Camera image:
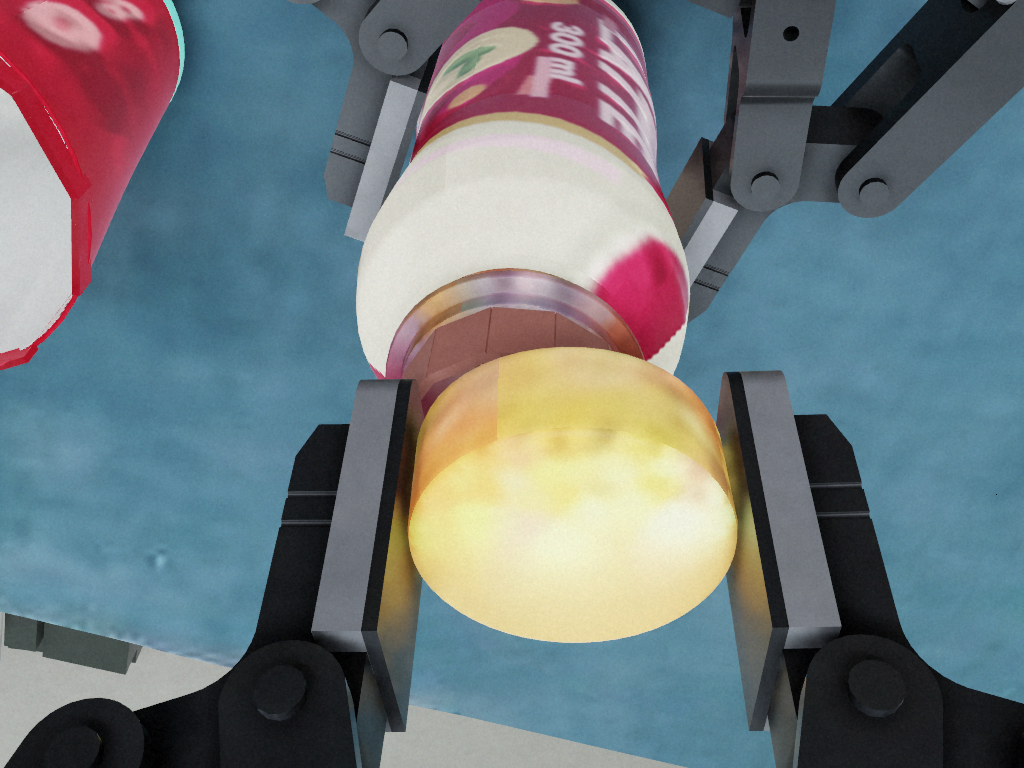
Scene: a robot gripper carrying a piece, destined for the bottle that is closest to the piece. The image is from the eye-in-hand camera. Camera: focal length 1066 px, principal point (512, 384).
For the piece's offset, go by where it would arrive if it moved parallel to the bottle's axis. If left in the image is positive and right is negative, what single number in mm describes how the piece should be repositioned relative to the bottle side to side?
+7.0 mm
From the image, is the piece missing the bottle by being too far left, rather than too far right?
No
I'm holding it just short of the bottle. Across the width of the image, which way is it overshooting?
To the right.
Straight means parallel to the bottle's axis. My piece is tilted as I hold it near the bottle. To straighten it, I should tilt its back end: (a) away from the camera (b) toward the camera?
b
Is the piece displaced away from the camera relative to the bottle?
No
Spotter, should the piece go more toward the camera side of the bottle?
No
